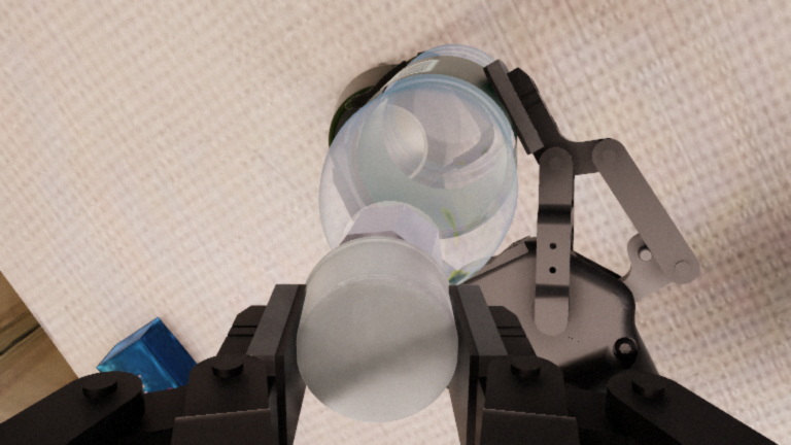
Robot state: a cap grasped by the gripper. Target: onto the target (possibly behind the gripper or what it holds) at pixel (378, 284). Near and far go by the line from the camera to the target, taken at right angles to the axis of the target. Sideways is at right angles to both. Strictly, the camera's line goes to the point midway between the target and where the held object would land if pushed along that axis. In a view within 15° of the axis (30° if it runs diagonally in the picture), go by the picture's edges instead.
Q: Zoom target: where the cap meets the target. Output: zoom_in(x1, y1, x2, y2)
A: zoom_in(260, 160, 520, 420)
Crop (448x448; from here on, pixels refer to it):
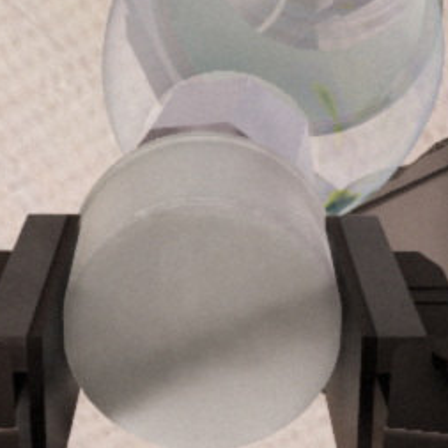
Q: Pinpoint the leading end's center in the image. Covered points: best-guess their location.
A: x=203, y=254
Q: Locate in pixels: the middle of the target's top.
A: x=204, y=213
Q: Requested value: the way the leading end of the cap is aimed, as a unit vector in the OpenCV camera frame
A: [-0.02, -0.30, 0.95]
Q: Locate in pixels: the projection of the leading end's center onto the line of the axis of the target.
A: x=198, y=230
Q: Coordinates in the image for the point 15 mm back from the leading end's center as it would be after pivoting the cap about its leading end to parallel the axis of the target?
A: x=179, y=313
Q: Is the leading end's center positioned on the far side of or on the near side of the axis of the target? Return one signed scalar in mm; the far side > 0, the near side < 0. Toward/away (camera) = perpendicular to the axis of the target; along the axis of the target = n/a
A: +3.1
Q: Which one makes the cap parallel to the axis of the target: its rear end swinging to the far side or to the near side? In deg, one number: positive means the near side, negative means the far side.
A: -7
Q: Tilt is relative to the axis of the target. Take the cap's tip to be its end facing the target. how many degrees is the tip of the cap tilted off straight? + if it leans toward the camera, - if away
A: -7°
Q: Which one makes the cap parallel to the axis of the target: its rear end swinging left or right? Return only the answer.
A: Left
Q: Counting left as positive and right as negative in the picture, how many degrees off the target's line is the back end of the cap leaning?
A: -9°
